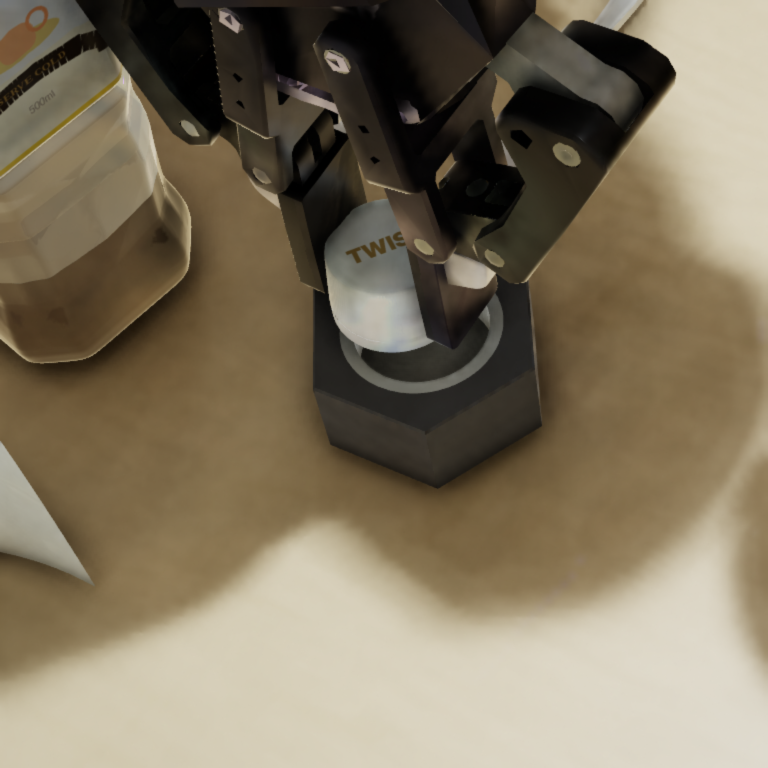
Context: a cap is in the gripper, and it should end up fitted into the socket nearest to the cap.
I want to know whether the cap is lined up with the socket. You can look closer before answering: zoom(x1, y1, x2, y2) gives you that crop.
zoom(180, 100, 530, 450)
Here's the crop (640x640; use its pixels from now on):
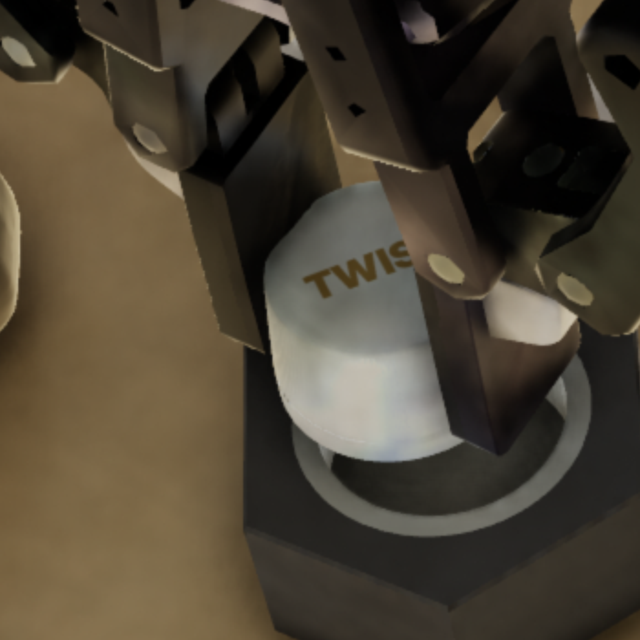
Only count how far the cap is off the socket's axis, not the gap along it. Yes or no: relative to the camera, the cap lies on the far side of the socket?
Yes
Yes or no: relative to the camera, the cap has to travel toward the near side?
Yes
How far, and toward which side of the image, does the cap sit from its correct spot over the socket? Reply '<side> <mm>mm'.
left 4.2mm
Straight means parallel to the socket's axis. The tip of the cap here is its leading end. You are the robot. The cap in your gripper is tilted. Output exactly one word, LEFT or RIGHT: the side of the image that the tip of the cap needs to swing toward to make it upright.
RIGHT
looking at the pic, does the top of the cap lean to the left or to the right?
right
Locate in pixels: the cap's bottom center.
(397, 365)
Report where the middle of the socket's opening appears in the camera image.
(440, 412)
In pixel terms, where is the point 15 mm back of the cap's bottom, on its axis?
(385, 296)
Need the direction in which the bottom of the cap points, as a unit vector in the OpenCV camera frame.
[0.11, 0.56, 0.82]
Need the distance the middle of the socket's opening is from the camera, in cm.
43.9 cm
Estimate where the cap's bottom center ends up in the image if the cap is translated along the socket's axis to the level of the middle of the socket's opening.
(401, 381)
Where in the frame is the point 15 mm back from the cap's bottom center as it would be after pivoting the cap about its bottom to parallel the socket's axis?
(382, 298)
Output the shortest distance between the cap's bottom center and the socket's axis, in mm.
7.6
